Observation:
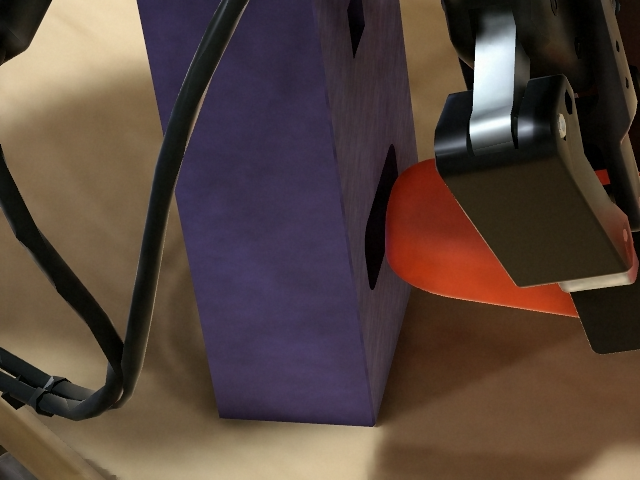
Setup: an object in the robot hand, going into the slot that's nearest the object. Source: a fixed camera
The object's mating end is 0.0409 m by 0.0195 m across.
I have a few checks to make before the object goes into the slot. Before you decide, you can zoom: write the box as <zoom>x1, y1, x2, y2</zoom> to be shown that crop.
<zoom>260, 50, 540, 330</zoom>
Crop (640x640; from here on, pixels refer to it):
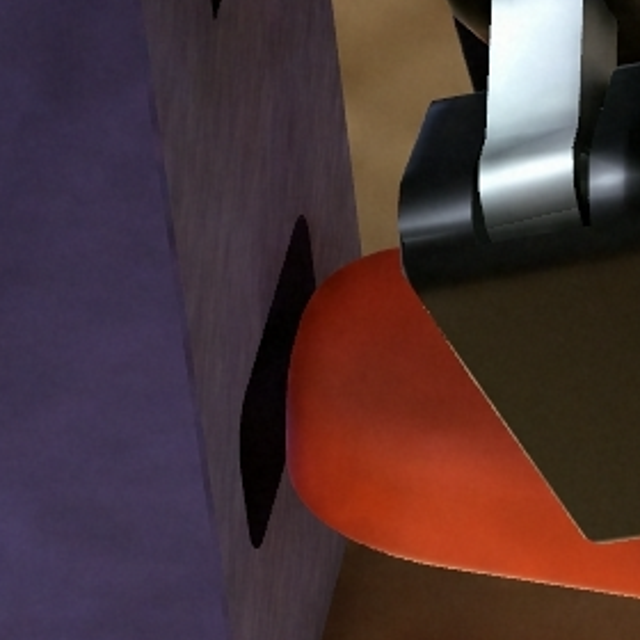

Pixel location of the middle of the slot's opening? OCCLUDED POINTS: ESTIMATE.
(279, 379)

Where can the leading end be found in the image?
(293, 380)

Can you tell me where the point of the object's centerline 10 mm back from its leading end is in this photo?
(382, 392)

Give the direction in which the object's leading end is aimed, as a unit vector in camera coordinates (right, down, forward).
[-0.98, -0.13, 0.14]

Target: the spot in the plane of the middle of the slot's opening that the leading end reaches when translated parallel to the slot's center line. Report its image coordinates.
(279, 380)

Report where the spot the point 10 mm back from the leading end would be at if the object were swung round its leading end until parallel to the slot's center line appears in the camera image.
(382, 384)

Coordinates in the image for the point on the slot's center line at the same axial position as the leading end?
(293, 380)

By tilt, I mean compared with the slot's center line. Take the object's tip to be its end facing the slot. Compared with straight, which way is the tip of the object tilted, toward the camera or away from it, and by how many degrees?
Toward the camera, 5°

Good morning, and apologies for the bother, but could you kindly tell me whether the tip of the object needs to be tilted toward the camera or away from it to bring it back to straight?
Away
